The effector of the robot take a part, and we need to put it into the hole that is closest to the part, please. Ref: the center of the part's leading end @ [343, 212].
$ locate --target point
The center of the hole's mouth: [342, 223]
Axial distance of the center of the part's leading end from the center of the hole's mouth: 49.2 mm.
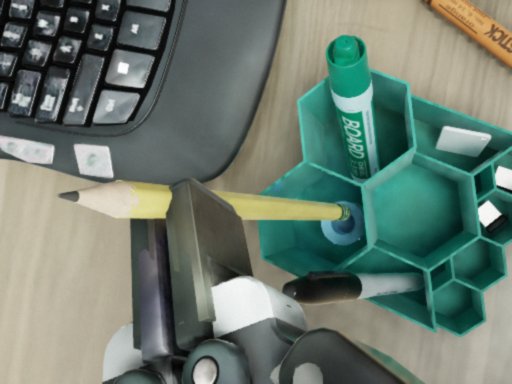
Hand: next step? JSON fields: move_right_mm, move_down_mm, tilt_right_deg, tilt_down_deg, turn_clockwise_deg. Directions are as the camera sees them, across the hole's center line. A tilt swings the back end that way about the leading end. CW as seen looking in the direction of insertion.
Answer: {"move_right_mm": -5.1, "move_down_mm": 6.1, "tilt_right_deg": 10, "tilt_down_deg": 1, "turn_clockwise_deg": 0}

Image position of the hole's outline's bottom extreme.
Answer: [343, 234]

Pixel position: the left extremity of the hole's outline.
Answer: [331, 223]

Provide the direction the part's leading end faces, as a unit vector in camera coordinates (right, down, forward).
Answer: [0.41, 0.05, 0.91]

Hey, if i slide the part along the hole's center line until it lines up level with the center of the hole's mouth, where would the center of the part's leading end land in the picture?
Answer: [352, 212]
